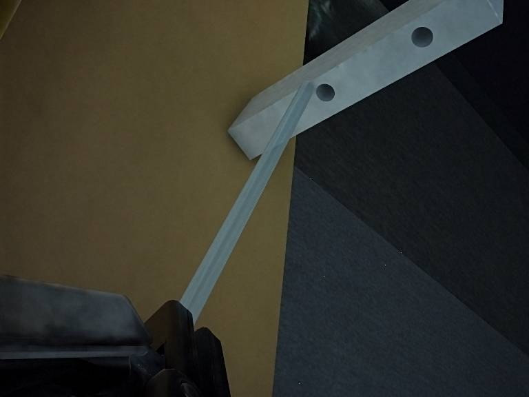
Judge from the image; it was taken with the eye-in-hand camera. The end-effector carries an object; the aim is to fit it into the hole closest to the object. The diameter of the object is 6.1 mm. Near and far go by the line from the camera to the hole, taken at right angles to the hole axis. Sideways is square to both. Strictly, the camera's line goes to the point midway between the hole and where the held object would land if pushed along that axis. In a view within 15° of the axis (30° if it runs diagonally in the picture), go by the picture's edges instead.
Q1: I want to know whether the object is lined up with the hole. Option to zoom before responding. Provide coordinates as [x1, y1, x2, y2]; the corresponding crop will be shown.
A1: [250, 50, 350, 150]
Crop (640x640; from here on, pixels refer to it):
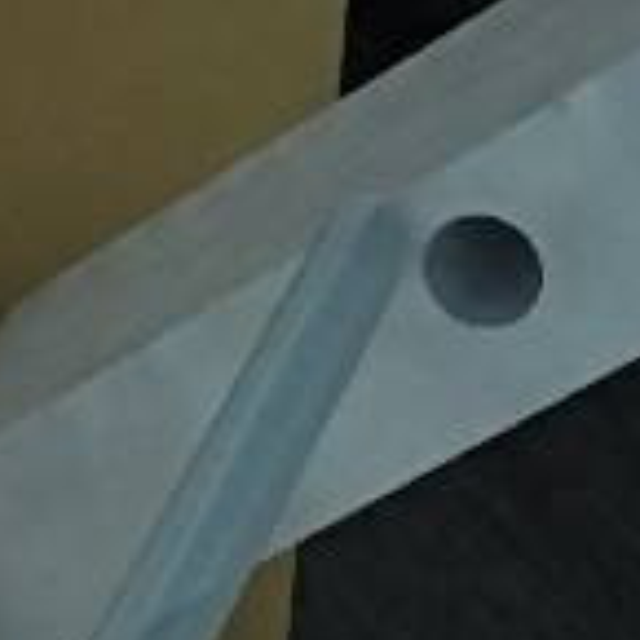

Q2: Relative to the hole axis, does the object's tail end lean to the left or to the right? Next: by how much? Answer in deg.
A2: Right, 2°

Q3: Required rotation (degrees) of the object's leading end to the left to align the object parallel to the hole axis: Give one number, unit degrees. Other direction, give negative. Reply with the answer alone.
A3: -2

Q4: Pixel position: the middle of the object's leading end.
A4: (370, 237)

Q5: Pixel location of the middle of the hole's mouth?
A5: (482, 271)

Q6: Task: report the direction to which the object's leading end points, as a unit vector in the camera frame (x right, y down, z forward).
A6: [0.29, -0.57, 0.77]

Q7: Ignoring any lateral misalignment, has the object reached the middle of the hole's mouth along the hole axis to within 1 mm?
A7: Yes

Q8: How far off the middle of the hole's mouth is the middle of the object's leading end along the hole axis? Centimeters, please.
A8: 0.0 cm

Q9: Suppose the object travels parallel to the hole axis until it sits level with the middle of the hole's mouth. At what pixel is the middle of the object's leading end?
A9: (371, 235)

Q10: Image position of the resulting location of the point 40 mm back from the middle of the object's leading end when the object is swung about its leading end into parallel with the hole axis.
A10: (190, 526)
